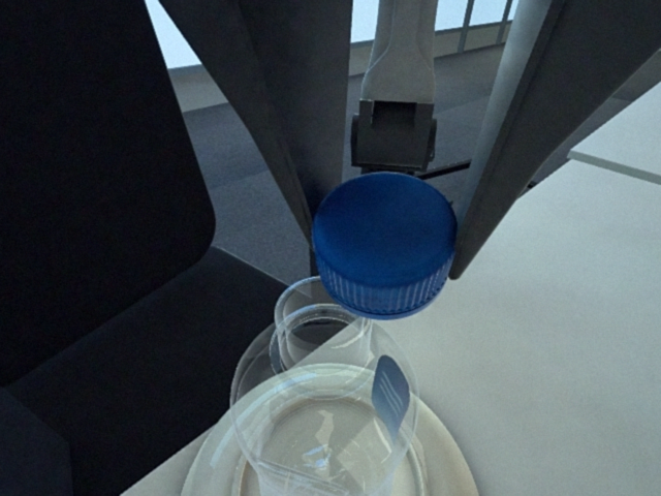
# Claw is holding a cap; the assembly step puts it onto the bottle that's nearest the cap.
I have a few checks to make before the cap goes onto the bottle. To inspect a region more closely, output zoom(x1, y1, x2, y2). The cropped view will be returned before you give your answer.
zoom(170, 90, 550, 470)
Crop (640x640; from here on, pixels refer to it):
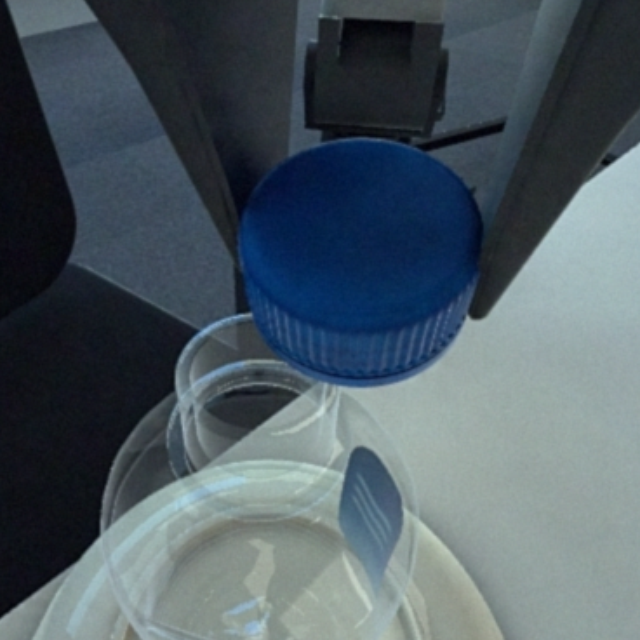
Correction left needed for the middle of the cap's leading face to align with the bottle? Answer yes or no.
Yes
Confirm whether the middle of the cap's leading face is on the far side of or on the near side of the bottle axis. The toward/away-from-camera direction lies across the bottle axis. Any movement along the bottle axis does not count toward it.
Far side
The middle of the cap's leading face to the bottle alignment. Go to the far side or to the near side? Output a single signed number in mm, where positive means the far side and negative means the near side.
-4.8
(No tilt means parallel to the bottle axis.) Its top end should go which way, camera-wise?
Away from the camera.
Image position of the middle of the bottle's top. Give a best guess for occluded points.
(258, 369)
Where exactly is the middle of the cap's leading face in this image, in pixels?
(355, 288)
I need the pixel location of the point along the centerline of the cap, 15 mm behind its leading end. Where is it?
(358, 224)
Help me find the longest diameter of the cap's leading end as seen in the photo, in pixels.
218 px
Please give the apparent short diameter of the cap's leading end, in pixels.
181 px
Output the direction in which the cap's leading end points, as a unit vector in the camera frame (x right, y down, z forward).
[0.10, 0.58, 0.81]
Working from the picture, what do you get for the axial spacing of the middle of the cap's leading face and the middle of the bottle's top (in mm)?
14.4 mm
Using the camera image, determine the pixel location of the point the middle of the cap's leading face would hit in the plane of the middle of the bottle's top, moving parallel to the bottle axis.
(347, 353)
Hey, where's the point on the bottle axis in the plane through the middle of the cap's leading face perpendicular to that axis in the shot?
(257, 303)
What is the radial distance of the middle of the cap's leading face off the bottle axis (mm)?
15.0 mm
